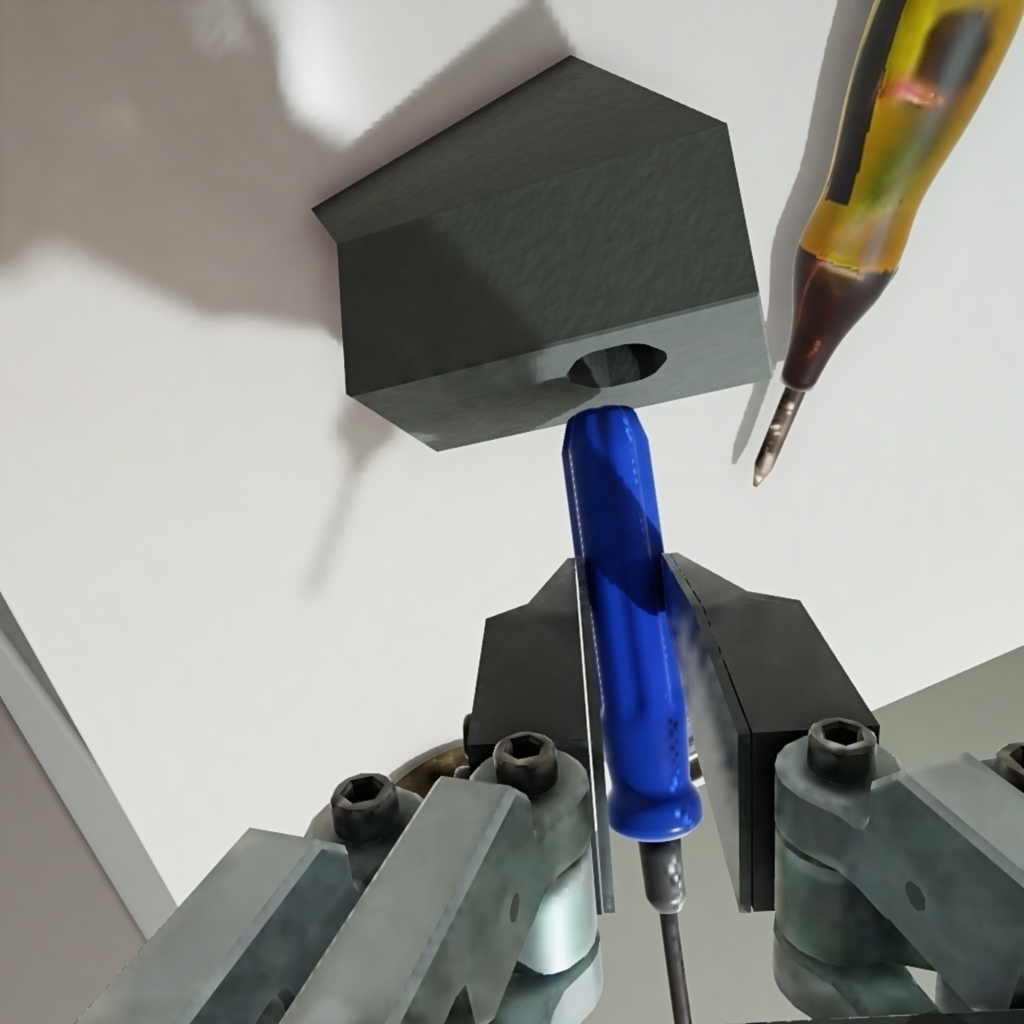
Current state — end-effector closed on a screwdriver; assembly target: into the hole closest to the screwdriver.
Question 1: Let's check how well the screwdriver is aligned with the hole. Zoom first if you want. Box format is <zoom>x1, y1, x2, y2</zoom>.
<zoom>360, 250, 850, 740</zoom>
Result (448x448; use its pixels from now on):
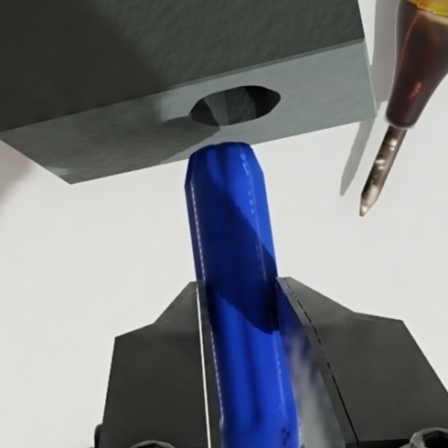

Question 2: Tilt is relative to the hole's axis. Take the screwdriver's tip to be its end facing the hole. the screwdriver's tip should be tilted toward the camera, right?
no

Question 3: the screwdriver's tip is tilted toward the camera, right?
yes

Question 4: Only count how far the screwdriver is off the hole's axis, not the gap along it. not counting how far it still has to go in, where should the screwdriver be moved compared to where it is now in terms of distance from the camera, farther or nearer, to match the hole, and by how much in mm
nearer, 3 mm
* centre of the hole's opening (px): (234, 106)
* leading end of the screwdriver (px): (219, 145)
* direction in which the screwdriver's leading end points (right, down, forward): [-0.13, -0.99, 0.06]

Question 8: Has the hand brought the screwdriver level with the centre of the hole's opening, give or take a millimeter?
no
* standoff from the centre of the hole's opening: 6 mm
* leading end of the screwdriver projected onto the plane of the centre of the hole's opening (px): (215, 115)
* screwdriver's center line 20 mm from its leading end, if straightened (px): (234, 255)
